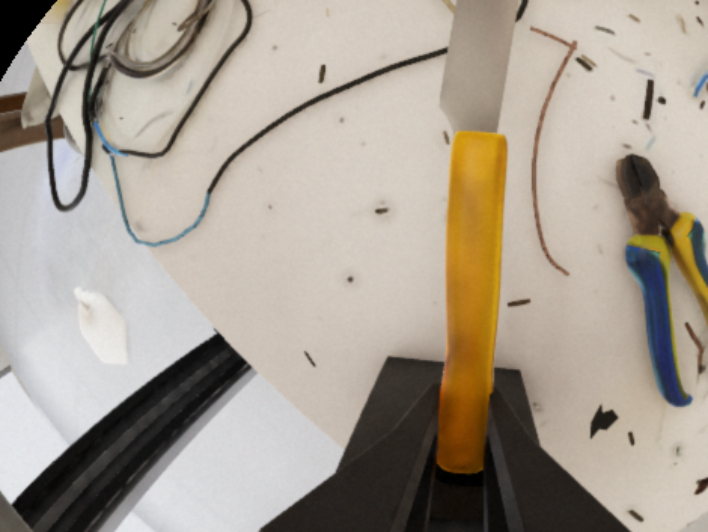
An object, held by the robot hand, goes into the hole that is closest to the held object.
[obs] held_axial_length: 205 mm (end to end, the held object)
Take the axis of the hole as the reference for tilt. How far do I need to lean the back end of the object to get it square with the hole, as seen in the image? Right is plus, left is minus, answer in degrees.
3°

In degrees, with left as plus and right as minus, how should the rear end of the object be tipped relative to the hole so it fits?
-3°

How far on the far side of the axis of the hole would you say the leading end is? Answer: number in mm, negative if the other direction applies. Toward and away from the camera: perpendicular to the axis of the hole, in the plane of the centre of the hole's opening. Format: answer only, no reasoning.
0.1
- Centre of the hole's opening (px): (461, 474)
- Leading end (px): (461, 467)
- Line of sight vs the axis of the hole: 47°
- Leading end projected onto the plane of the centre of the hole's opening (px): (460, 473)
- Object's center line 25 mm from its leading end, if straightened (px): (469, 407)
